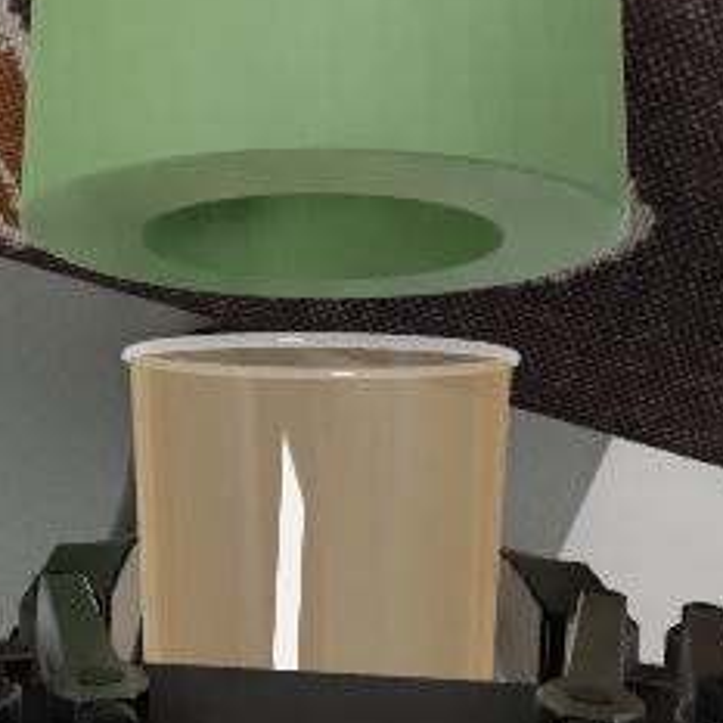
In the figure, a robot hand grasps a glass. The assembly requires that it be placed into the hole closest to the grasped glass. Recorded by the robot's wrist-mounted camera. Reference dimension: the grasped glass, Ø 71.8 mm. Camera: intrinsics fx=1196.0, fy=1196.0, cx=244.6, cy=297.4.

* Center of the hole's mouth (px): (319, 243)
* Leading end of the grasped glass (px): (319, 352)
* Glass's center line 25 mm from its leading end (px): (317, 490)
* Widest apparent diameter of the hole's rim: 366 px
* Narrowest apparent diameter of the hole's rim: 87 px
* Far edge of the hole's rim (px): (319, 280)
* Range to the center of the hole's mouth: 24.8 cm
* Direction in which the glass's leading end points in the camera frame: [0.02, -0.99, 0.14]
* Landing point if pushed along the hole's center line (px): (320, 213)
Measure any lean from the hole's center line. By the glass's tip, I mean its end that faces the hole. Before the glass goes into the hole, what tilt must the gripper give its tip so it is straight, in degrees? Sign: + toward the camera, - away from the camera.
-3°
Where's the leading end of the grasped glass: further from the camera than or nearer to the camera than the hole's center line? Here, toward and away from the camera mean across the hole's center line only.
Nearer
